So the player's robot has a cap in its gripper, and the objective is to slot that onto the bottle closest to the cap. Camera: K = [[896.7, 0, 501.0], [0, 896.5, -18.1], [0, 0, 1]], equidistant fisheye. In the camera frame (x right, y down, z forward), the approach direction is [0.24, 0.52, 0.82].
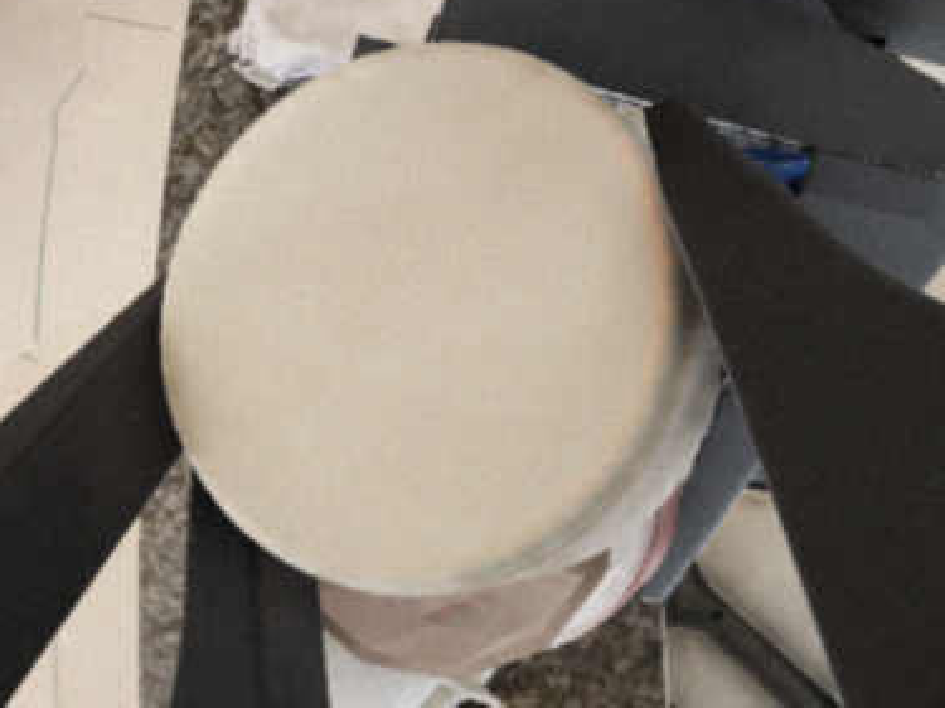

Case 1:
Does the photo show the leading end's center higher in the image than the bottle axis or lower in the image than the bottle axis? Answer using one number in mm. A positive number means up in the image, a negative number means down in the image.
14.6

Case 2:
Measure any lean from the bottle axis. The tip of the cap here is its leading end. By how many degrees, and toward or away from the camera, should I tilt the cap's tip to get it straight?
4 degrees, away from the camera.

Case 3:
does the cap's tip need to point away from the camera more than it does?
yes

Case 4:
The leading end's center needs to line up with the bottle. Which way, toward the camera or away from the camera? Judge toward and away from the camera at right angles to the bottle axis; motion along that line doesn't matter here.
away

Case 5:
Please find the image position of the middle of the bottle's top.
[428, 502]

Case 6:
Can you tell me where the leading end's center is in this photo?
[493, 355]

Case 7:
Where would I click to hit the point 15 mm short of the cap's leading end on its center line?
[428, 320]

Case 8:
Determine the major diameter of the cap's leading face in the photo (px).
440

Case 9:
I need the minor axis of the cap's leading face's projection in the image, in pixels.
415

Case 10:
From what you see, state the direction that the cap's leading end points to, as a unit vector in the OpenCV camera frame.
[0.31, 0.53, 0.79]

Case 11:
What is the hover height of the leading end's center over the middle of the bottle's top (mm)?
4.3

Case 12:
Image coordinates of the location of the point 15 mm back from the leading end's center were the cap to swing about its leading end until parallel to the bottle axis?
[441, 324]

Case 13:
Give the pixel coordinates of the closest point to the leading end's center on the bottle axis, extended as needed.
[413, 502]

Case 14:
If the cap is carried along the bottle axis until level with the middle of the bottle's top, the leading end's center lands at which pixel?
[505, 361]
